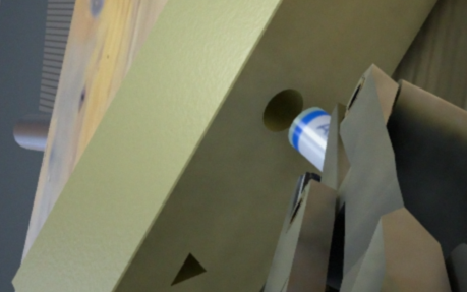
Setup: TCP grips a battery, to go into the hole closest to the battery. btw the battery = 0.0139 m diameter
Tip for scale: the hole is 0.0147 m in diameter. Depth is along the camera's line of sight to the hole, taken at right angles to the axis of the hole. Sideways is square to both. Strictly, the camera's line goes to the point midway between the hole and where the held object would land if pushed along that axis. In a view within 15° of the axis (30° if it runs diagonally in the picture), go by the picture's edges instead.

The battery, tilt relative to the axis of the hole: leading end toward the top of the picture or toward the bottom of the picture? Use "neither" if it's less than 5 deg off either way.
neither

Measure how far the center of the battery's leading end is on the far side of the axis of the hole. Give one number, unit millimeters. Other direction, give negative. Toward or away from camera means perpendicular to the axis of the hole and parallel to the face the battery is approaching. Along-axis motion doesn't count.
3.2

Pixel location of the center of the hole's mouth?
(283, 110)

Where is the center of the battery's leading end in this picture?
(306, 126)

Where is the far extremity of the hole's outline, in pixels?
(295, 121)

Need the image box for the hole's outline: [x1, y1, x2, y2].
[262, 88, 303, 132]

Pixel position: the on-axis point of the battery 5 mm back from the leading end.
(316, 135)

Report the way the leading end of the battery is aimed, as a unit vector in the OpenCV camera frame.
[-0.61, -0.46, 0.65]

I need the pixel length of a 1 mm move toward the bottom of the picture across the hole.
3.3

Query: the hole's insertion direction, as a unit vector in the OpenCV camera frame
[-0.60, -0.45, 0.66]

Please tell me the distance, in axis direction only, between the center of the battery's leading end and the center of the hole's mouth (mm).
8.4

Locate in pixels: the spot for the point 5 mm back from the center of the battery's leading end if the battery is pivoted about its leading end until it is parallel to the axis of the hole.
(316, 135)

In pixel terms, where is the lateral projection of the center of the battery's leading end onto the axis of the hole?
(299, 124)

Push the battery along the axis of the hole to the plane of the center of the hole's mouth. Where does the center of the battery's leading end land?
(290, 113)
